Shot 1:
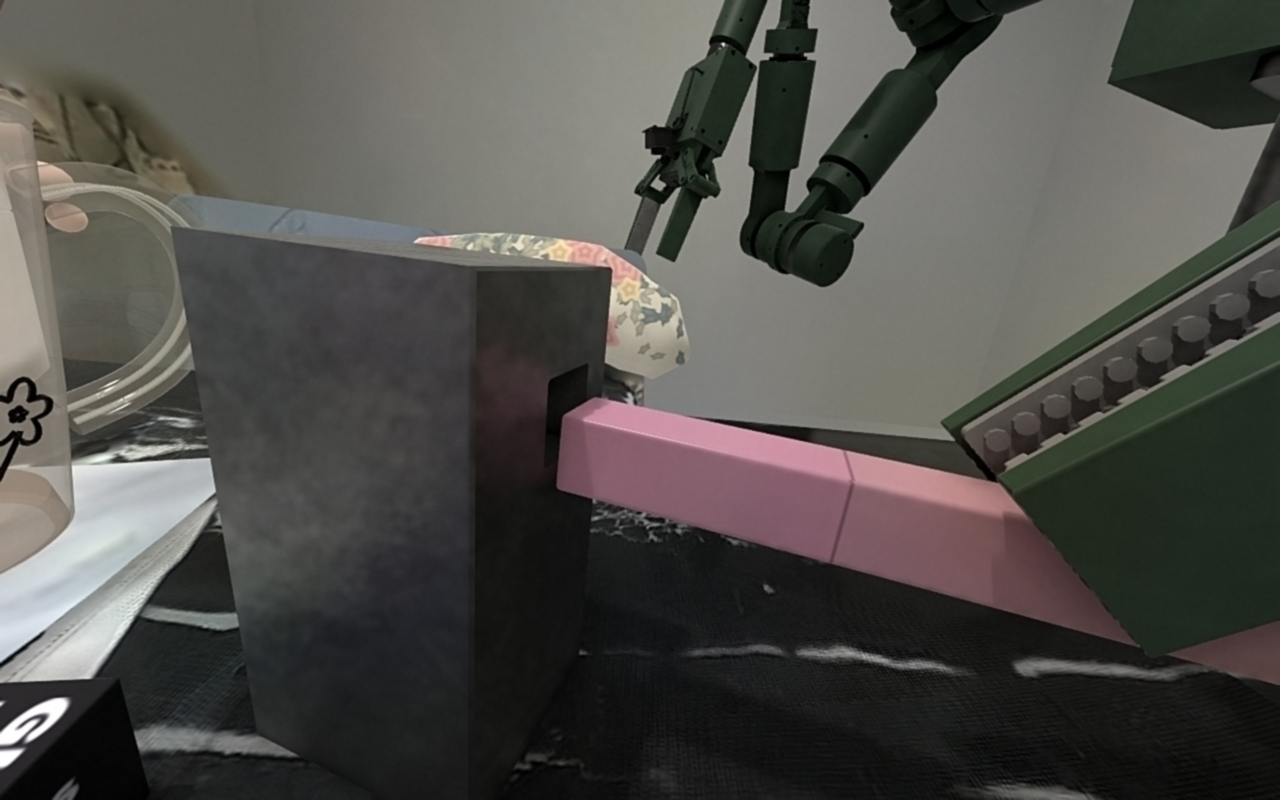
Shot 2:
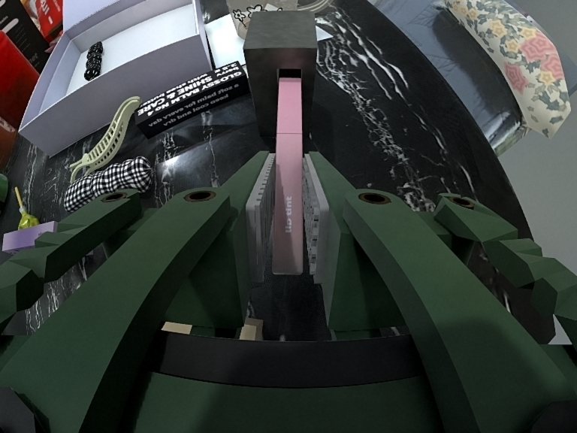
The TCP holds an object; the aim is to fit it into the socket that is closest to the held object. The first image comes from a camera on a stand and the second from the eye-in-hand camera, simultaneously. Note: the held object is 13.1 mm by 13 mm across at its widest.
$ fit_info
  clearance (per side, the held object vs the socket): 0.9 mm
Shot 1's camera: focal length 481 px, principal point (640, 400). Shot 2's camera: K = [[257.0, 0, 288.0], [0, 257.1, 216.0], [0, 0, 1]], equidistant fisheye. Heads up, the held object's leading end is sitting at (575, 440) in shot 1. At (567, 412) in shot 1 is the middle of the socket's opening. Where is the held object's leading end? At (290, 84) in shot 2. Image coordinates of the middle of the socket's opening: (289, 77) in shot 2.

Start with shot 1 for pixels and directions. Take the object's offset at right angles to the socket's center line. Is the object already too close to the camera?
No

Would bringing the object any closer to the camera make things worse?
No

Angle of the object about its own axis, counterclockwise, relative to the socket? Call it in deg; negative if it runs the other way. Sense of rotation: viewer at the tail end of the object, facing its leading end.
-1

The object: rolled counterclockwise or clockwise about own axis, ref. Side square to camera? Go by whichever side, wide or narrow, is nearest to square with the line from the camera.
counterclockwise

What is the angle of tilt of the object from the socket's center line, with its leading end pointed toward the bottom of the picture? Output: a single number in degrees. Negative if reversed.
0

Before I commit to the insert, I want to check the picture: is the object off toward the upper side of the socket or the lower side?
It's off toward the lower side in the picture.
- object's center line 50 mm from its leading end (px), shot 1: (890, 516)
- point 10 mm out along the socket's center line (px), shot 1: (623, 425)
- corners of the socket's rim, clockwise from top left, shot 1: (548, 380), (588, 362), (583, 439), (543, 469)
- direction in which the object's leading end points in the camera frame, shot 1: [-0.95, -0.20, 0.25]
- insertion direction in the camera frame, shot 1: [-0.95, -0.19, 0.27]
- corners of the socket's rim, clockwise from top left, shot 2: (276, 68), (302, 68), (301, 86), (277, 86)
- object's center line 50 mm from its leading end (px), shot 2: (289, 152)
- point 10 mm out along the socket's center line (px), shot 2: (289, 88)
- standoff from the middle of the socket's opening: 1.6 mm
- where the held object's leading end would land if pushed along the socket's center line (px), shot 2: (290, 83)
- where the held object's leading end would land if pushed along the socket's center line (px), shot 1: (566, 438)

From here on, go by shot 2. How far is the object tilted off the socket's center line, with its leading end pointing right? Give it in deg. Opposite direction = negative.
-1

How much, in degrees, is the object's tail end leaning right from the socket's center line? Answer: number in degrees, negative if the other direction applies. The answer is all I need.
1
